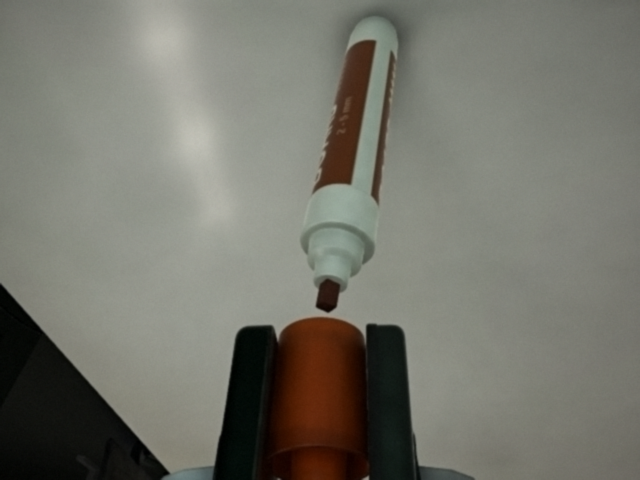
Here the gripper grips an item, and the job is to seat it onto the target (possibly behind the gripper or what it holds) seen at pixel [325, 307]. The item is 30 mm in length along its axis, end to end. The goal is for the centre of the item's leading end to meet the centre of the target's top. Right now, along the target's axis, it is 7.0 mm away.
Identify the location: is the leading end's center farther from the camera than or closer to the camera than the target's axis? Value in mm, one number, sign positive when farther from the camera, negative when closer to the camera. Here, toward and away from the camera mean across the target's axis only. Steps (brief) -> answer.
Leading end at (321, 341), target at (325, 307)
Gap along the axis ≈ 7.0 mm
Pushed straight on, it lands at (326, 312)
Its miss has a component of 4.7 px farther from the camera
Scale that way ≈ 2.42 px/mm
Offset = 4.7 / 2.42 = 1.9 mm
=> +1.9
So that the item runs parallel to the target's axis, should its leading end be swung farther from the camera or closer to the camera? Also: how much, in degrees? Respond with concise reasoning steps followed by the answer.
Leading end at (321, 341)
20 mm back along its center line: (319, 435)
If it were straight, that would be at (304, 436)
The difference has a component of 2.7 px closer to the camera
At about 1.81 px/mm, that's 2.7 / 1.81 = 1.5 mm
Its tail end leans asin(1.5 / 20) = 4° that way, so its leading end points farther from the camera
=> Closer, 4°
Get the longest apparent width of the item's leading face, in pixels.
87 px
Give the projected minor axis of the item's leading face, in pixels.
47 px
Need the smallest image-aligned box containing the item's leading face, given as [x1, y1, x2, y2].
[278, 316, 365, 363]
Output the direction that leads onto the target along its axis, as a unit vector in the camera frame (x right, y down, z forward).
[0.16, -0.76, 0.63]
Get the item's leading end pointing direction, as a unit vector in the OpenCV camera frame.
[0.02, -0.73, 0.68]
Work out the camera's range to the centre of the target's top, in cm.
11.2 cm
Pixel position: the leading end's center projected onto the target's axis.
(320, 336)
